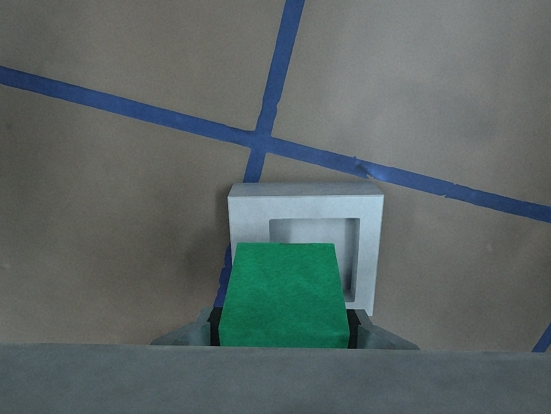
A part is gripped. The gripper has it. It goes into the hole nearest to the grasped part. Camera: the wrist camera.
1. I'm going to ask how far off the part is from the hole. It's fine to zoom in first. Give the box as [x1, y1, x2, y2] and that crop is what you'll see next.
[130, 160, 380, 410]
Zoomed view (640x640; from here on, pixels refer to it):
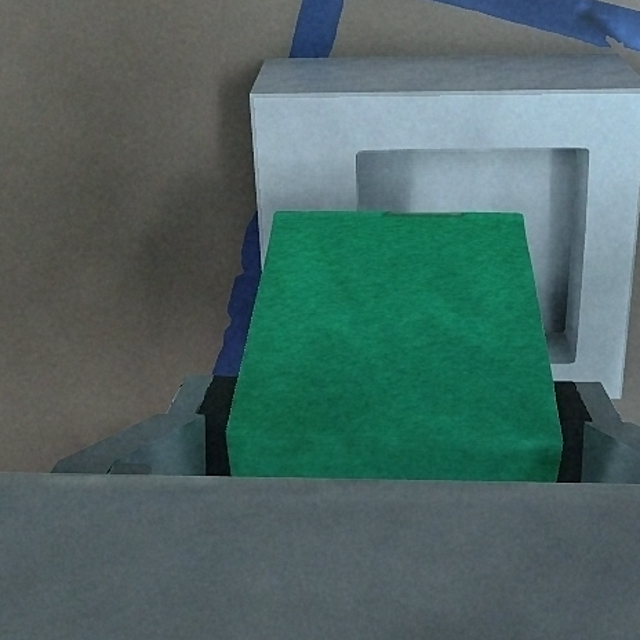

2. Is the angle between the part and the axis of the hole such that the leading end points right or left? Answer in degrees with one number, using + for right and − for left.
1

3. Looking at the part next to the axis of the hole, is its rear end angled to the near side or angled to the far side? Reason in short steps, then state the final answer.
If it were straight, the part would be seen about 33° from end-on
It's seen about 44° from end-on
Its rear end leans 44 - 33 = 11° to the far side, so its leading end points to the near side
So: Far side

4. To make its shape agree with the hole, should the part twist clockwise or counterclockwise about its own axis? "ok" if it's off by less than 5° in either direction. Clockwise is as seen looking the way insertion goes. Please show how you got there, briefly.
Across its leading end, its midline runs from (279, 313) to (514, 315)
Matched to the hole, that would run from (279, 315) to (514, 313)
So it's rolled about 1° clockwise
So: ok

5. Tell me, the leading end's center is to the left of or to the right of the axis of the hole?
Left

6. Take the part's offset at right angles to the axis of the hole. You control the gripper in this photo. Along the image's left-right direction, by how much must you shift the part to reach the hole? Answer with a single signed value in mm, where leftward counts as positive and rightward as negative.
-16.7 mm

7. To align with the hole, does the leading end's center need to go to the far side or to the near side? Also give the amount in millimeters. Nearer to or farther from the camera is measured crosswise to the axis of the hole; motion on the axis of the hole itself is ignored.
5.2 mm to the far side

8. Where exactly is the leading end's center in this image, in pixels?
(397, 314)

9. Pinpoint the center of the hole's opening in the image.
(469, 262)

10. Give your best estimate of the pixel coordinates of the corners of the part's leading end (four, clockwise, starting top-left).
(272, 210), (526, 211), (504, 403), (286, 401)

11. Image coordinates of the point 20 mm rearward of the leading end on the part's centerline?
(399, 393)

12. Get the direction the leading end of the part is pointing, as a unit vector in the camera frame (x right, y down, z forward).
[0.01, -0.52, 0.85]

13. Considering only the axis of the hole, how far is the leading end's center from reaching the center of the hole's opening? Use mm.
26.6 mm

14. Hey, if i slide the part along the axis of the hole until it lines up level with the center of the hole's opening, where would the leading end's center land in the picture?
(395, 249)

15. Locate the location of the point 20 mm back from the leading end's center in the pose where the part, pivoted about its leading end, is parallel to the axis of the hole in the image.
(399, 376)
